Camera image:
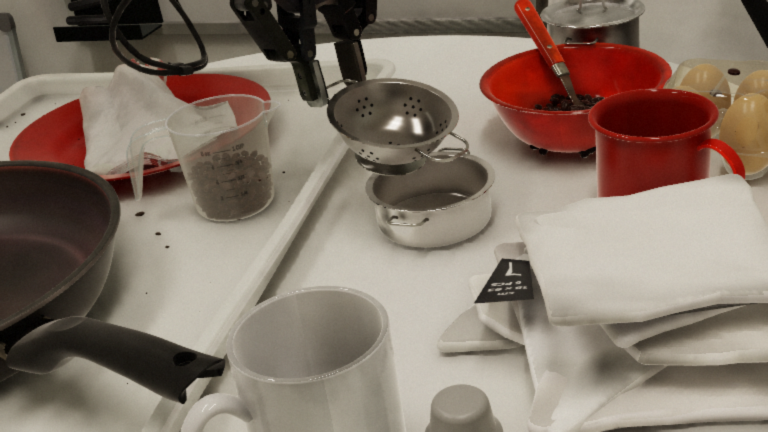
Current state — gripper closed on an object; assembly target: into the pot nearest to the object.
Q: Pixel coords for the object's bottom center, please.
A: [390, 155]

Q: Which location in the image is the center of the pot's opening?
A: [429, 179]

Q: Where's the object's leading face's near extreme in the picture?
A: [391, 176]

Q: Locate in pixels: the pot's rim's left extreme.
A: [371, 187]

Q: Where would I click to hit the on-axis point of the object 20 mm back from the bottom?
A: [391, 133]

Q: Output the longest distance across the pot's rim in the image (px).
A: 118

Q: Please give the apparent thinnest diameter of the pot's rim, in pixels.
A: 52

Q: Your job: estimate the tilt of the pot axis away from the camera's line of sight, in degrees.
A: 64

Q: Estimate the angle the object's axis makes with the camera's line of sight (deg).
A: 56

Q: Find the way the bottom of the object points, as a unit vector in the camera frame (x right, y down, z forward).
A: [-0.04, 0.79, 0.61]

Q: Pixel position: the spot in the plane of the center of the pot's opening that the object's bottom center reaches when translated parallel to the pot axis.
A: [393, 171]

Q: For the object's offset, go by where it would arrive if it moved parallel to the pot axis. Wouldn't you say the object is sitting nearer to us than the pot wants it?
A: No

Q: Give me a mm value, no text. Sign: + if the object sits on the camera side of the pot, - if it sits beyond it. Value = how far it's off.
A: -22

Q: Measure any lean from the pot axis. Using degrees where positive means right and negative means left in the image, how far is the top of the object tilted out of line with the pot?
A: 9°

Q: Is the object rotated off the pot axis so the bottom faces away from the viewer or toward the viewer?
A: Away

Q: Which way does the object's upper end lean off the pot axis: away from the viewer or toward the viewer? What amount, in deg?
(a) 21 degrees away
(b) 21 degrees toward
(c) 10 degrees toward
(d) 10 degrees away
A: c
